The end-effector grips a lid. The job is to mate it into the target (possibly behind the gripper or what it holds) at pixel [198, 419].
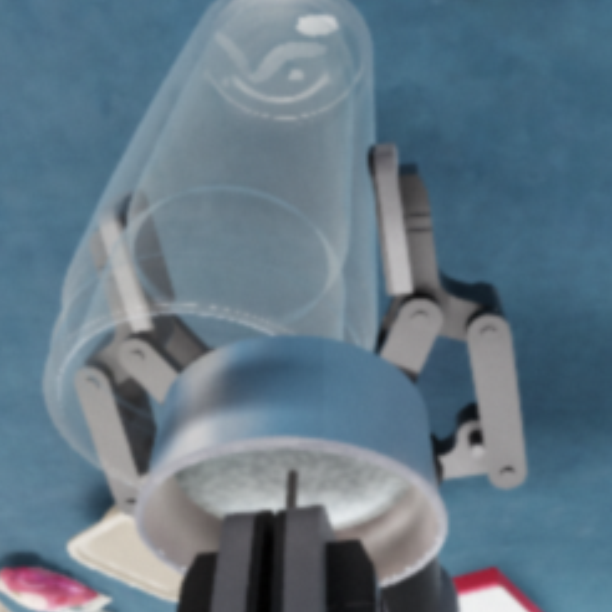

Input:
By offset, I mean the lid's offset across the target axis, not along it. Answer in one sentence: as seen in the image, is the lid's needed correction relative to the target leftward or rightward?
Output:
Its needed correction is leftward.

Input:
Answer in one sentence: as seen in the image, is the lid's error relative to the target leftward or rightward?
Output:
Its error is rightward.

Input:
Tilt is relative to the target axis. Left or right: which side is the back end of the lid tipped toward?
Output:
Right

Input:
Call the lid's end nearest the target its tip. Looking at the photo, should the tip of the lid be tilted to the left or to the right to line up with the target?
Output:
To the right.

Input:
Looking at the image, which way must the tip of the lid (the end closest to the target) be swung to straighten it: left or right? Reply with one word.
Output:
right

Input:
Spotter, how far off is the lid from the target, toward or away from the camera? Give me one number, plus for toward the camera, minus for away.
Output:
+7 mm
